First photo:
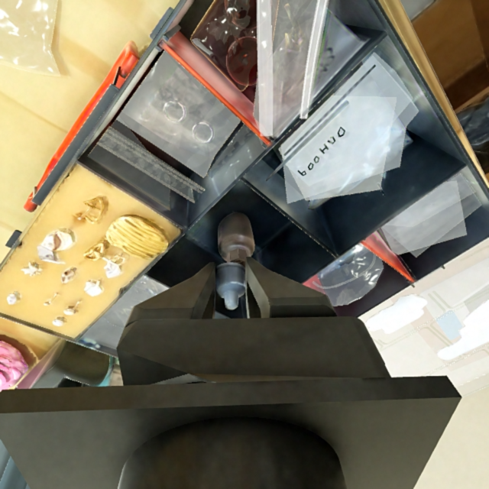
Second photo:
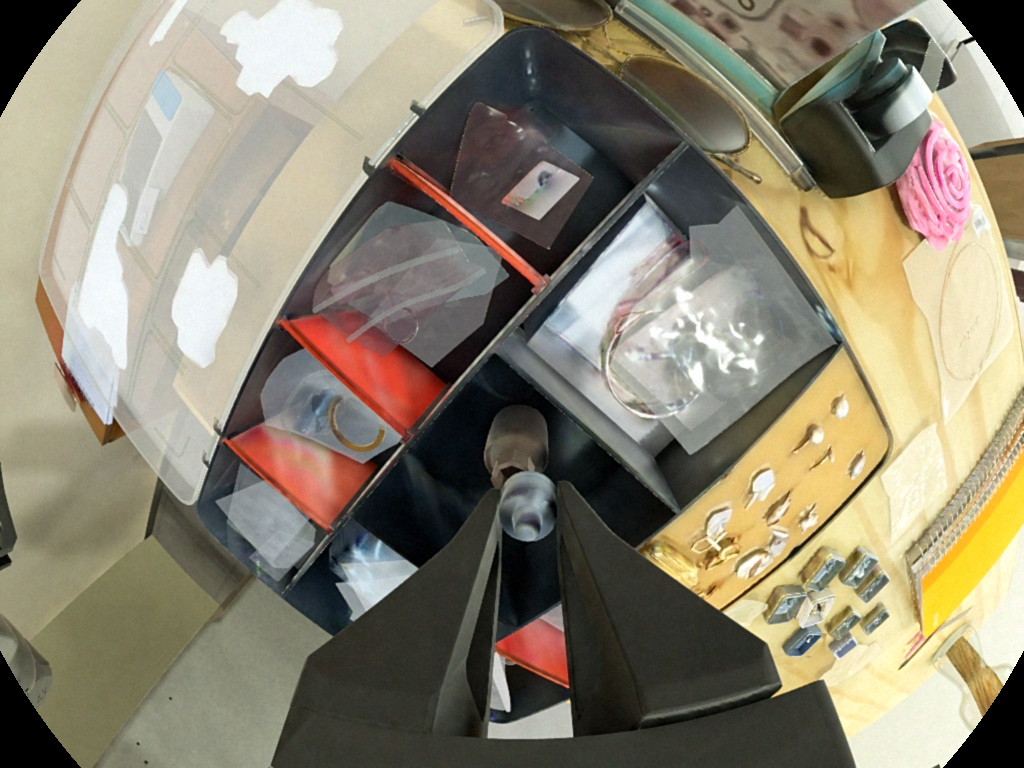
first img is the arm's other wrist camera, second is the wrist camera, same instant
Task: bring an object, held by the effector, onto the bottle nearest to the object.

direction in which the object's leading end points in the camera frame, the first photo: [-0.07, -0.77, 0.63]
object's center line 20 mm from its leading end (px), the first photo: [231, 304]
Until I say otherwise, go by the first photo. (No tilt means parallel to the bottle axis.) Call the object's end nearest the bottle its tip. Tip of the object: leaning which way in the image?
Right
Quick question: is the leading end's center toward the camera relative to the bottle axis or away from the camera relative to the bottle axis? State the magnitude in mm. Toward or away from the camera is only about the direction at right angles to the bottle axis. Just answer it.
toward, 3 mm
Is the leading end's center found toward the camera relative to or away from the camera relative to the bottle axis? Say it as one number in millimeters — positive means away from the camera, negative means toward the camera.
-3
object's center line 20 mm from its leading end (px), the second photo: [527, 528]
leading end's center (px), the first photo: [229, 271]
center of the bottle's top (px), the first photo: [239, 266]
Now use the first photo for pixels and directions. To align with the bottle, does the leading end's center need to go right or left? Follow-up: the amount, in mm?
right, 5 mm
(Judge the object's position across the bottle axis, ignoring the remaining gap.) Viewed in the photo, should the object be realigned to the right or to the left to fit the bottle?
Right
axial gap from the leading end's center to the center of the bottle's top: 6 mm
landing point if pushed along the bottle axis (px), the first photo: [229, 263]
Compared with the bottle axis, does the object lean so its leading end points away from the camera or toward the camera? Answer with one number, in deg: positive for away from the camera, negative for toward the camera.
-11
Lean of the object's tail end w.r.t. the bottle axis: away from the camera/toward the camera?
away
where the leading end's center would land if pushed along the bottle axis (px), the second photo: [530, 487]
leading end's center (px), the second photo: [529, 498]
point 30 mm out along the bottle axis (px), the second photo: [500, 543]
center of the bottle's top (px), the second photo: [511, 480]
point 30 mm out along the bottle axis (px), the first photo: [244, 308]
